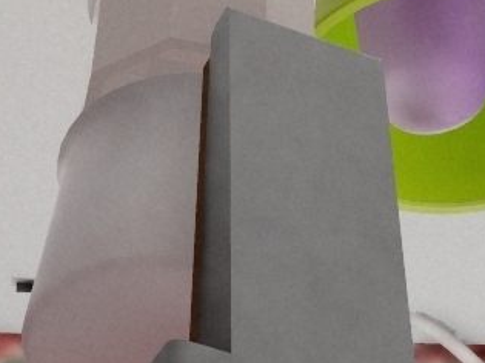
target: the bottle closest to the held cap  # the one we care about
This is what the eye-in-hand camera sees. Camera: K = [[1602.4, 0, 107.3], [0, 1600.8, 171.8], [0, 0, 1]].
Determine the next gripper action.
Tilt the held cap's tail end 5.2° right and 2.5° away from the camera, pivoting on its leading end. Shift the held cap 2.5 mm left. Then slide it straight on.

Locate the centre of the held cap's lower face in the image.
(214, 191)

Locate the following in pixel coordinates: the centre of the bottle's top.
(193, 123)

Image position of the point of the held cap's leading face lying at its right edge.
(375, 212)

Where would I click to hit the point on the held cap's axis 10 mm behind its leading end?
(200, 268)

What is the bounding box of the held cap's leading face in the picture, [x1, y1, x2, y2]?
[57, 73, 376, 294]

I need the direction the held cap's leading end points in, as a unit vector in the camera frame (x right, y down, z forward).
[0.17, -0.71, 0.68]

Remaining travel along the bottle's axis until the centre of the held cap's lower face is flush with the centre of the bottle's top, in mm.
9.0 mm

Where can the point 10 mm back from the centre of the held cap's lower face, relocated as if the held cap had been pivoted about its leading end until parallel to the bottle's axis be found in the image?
(209, 272)

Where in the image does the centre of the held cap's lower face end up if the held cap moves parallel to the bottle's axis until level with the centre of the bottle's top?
(217, 125)
